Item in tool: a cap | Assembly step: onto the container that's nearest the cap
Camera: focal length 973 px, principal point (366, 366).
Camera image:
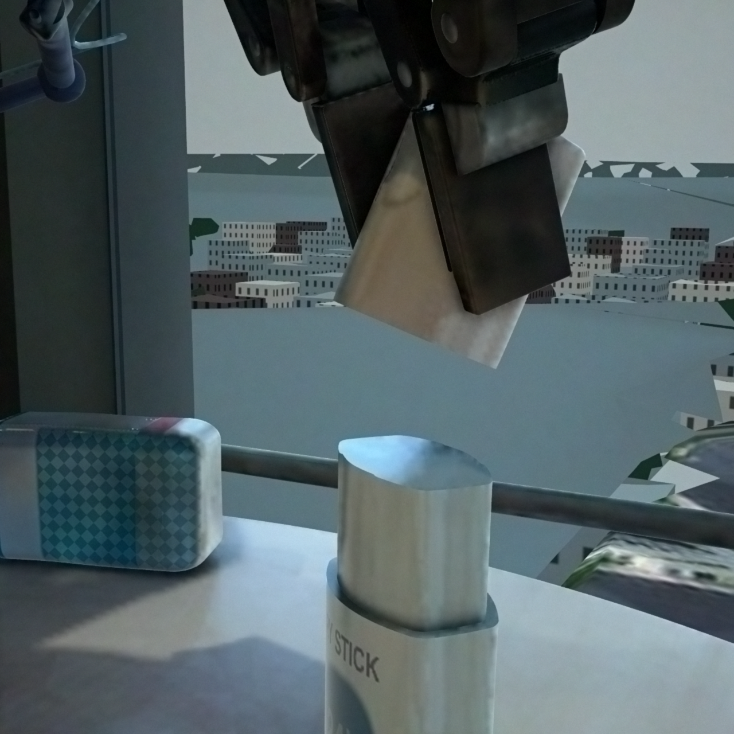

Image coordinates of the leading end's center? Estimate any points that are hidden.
(409, 333)
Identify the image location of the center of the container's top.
(410, 458)
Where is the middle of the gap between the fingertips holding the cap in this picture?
(454, 277)
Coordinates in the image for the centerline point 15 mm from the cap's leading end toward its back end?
(437, 265)
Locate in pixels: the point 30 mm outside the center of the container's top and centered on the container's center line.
(415, 307)
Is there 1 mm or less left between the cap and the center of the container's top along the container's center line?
No
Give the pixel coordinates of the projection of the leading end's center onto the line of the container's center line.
(414, 340)
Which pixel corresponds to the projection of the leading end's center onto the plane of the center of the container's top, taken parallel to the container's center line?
(406, 446)
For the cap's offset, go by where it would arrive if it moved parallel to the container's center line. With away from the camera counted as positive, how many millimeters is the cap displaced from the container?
9.5 mm
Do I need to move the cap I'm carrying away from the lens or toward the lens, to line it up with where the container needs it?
I need to move it toward the lens.
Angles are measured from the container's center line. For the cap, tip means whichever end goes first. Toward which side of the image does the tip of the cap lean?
Left
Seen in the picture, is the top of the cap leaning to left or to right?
right
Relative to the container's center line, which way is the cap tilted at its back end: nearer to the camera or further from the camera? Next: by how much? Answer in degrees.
Further, 6°
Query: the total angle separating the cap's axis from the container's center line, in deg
22°
